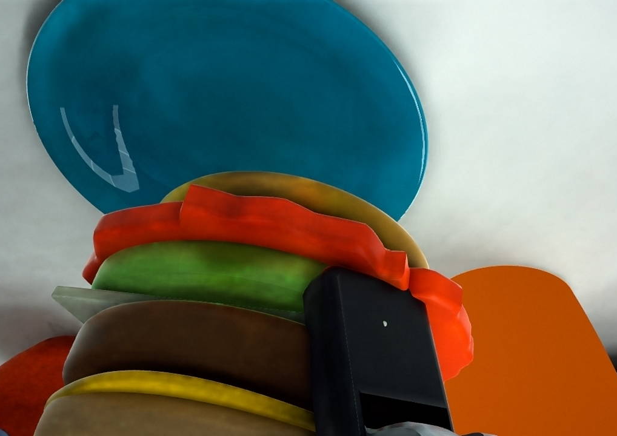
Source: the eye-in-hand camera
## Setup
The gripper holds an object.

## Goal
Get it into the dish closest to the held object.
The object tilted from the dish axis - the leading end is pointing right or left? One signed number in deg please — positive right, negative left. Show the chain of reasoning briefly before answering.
Leading end at (293, 255)
30 mm back along its center line: (258, 382)
If it were straight, that would be at (273, 381)
The difference has a component of 13.5 px left
At about 5.2 px/mm, that's 13.5 / 5.2 = 2.6 mm
Its tail end leans asin(2.6 / 30) = 5° that way, so its leading end points right
=> 5

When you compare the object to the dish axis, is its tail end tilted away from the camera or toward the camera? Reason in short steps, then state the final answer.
If it were straight, the object would be seen about 54° from end-on
It's seen about 59° from end-on
Its tail end leans 59 - 54 = 5° away from the camera, so its leading end points toward the camera
=> away

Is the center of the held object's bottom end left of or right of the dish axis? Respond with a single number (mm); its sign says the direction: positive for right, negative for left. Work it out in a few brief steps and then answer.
Leading end at (293, 255), dish at (230, 154)
Gap along the axis ≈ 27.5 mm
Pushed straight in, it lands at (306, 167)
Its miss has a component of 77.6 px right
Scale that way ≈ 3.99 px/mm
Offset = 77.6 / 3.99 = 19.4 mm
=> 19.4

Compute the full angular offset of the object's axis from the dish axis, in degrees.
7 deg
